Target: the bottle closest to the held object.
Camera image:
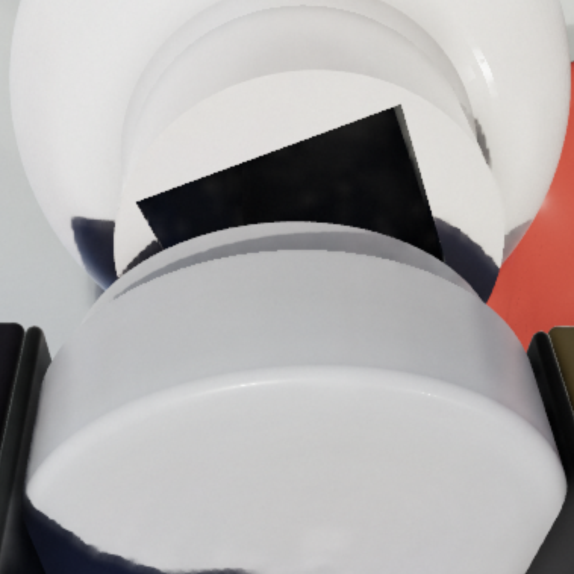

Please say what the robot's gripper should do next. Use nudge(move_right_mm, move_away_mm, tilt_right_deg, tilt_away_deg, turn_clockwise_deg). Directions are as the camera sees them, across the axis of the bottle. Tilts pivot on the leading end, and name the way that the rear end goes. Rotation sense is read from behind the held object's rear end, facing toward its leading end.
nudge(2.9, -9.0, 0, -7, 0)
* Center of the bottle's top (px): (312, 267)
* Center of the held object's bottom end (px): (289, 393)
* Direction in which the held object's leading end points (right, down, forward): [-0.08, -0.79, 0.60]
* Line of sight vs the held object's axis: 49.8°
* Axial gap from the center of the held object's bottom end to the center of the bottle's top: 5.2 mm
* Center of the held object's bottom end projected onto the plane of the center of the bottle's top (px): (286, 354)
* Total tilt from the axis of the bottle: 7.3°
